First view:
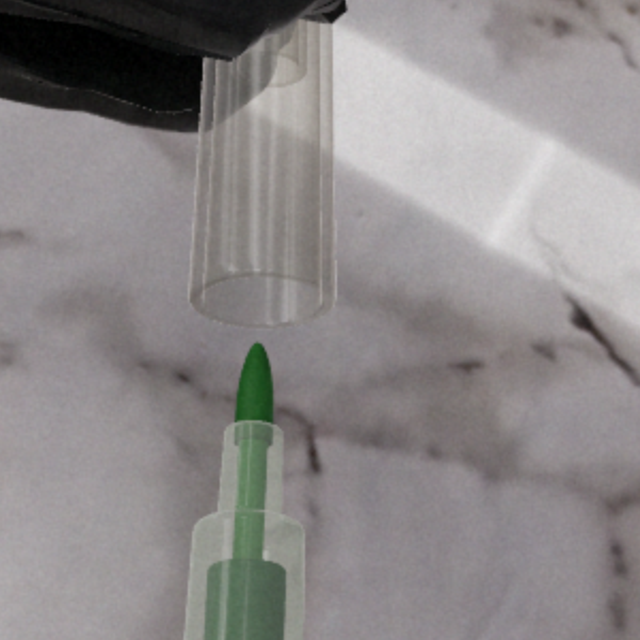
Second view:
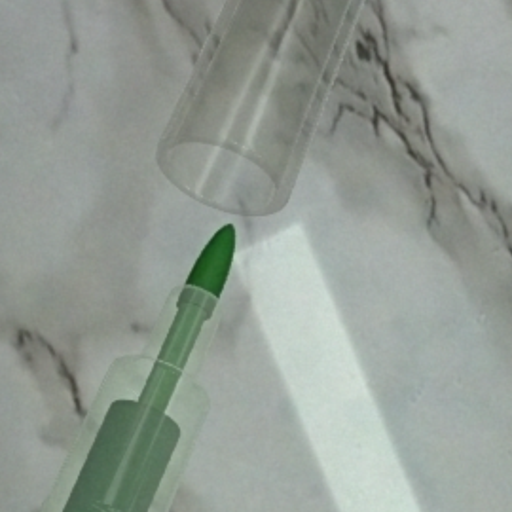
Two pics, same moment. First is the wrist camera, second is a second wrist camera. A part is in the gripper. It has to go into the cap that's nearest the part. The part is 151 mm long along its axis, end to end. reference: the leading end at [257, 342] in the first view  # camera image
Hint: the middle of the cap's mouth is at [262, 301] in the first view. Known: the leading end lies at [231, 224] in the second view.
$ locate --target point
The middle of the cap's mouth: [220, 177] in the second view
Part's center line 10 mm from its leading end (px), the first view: [251, 482]
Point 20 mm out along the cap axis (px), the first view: [256, 578]
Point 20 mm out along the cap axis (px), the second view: [119, 415]
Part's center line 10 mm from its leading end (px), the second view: [178, 343]
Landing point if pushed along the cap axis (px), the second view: [252, 173]
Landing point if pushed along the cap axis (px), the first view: [259, 284]
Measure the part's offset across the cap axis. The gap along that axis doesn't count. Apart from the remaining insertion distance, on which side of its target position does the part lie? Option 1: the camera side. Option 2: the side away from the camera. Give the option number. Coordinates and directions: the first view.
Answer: 1
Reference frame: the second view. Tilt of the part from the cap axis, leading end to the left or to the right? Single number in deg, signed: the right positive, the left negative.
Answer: 1
